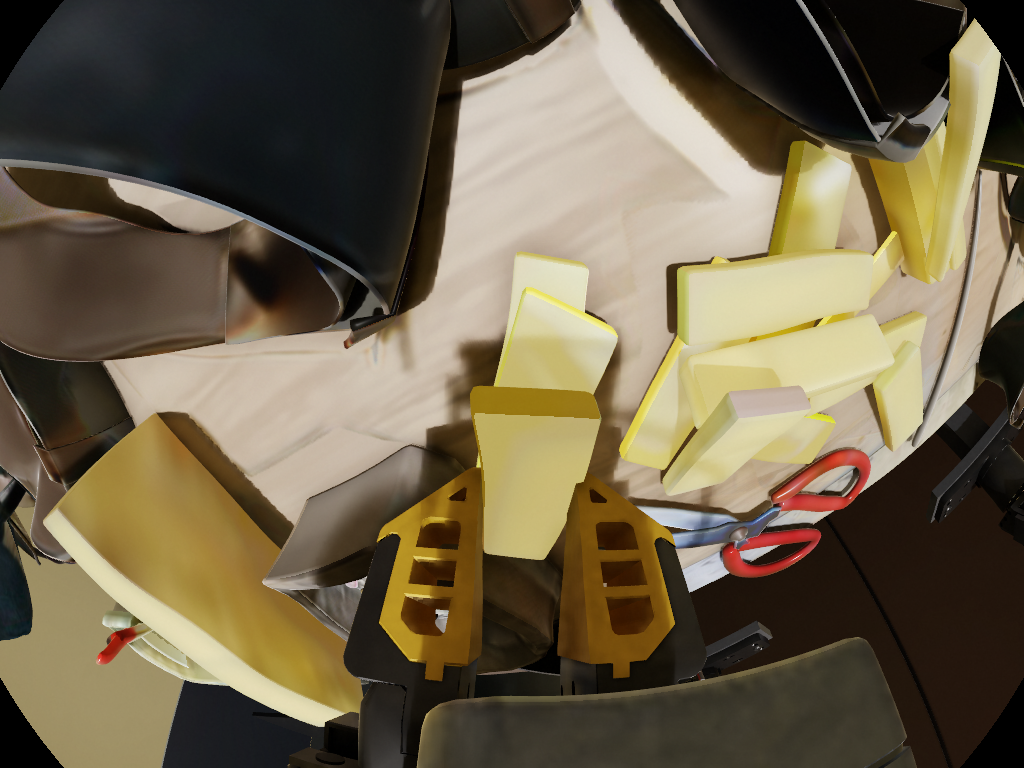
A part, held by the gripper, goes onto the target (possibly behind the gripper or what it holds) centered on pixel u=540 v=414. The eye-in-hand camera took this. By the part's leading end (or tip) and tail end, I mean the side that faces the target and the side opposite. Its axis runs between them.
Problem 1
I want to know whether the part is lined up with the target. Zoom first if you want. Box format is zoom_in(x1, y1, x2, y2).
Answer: zoom_in(430, 180, 870, 620)
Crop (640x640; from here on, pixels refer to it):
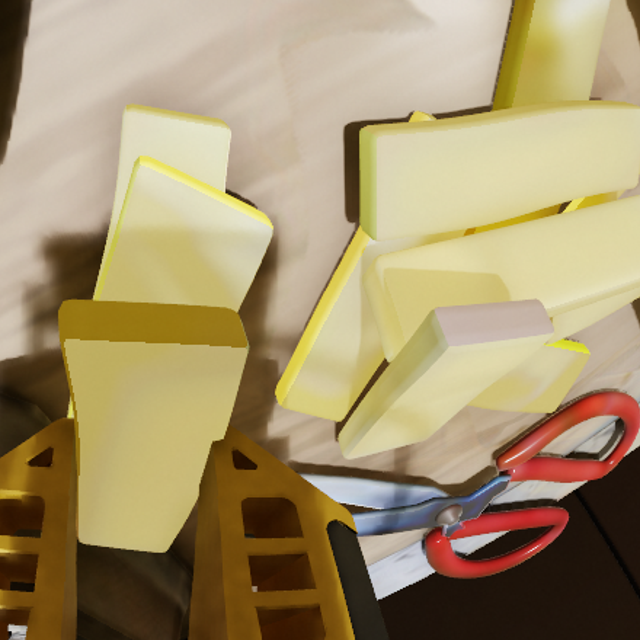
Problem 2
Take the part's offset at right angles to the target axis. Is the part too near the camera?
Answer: No
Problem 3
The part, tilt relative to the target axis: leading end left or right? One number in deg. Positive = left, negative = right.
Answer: -6
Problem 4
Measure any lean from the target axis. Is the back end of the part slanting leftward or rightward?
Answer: It slants leftward.
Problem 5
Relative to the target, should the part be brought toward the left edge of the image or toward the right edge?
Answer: It should be brought toward the right edge.
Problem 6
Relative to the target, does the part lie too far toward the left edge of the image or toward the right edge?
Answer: It lies too far toward the left edge.
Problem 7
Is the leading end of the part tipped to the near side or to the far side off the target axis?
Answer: Near side
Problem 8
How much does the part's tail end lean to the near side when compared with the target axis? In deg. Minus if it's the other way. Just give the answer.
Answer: -13
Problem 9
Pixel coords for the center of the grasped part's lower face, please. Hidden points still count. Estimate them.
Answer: [137, 444]
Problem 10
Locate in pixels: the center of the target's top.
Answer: [160, 340]
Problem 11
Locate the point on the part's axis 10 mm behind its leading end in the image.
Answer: [138, 482]
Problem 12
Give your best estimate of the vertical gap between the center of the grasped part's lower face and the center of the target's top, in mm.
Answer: 11.8
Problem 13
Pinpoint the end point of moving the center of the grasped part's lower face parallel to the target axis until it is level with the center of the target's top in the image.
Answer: [134, 410]
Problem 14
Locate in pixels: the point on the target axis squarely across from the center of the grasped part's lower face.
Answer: [167, 374]
